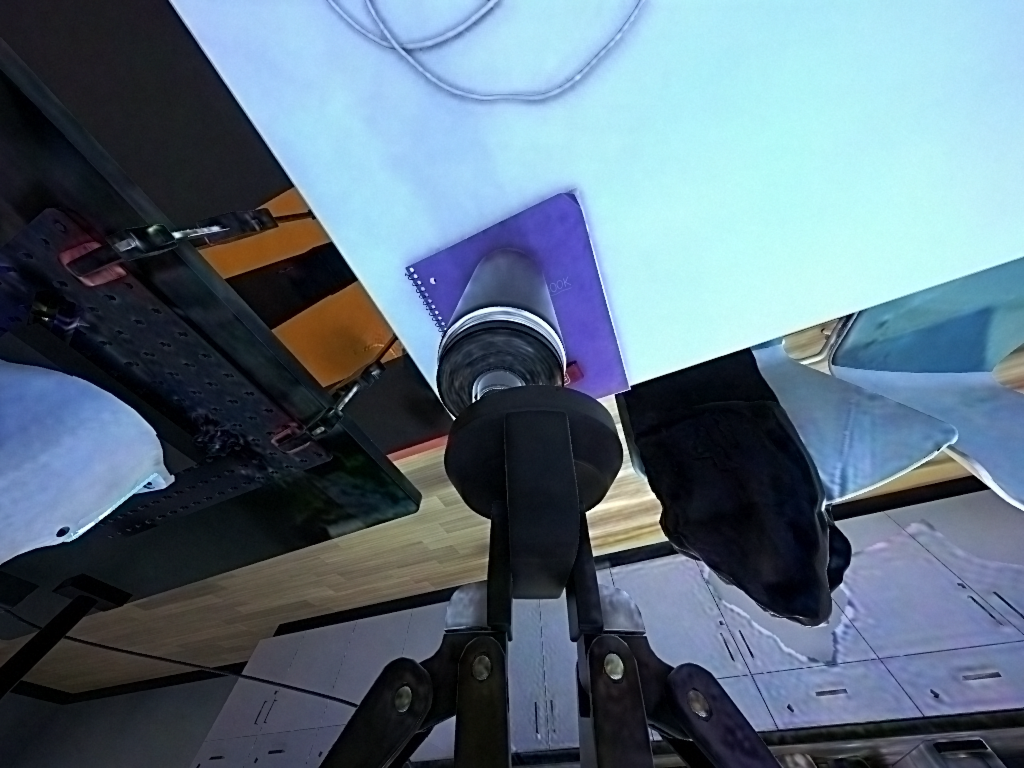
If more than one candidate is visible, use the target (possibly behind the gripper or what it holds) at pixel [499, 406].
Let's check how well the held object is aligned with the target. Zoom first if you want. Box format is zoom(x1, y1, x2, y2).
zoom(390, 300, 760, 670)
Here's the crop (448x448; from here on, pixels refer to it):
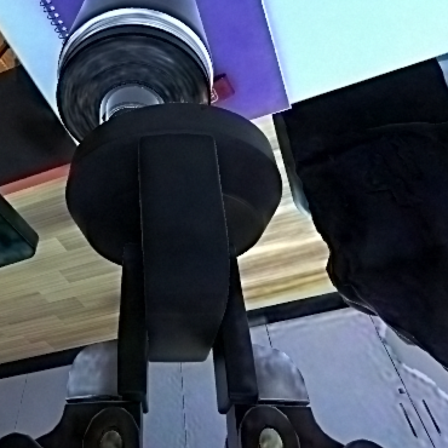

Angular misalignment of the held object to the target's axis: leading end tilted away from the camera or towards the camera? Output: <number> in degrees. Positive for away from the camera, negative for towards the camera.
-10

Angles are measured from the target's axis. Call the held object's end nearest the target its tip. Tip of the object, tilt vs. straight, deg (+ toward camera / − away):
10°

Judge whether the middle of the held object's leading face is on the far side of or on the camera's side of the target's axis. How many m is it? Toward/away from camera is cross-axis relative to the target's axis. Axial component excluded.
far side, 0.001 m

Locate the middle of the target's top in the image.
(132, 129)

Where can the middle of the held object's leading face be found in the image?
(171, 175)

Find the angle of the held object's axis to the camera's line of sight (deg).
53°

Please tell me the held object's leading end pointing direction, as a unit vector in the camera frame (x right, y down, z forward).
[-0.01, -0.67, 0.74]

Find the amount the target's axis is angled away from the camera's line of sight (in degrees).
37°

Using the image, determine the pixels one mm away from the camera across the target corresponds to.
1.8

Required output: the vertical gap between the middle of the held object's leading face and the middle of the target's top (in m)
0.028 m
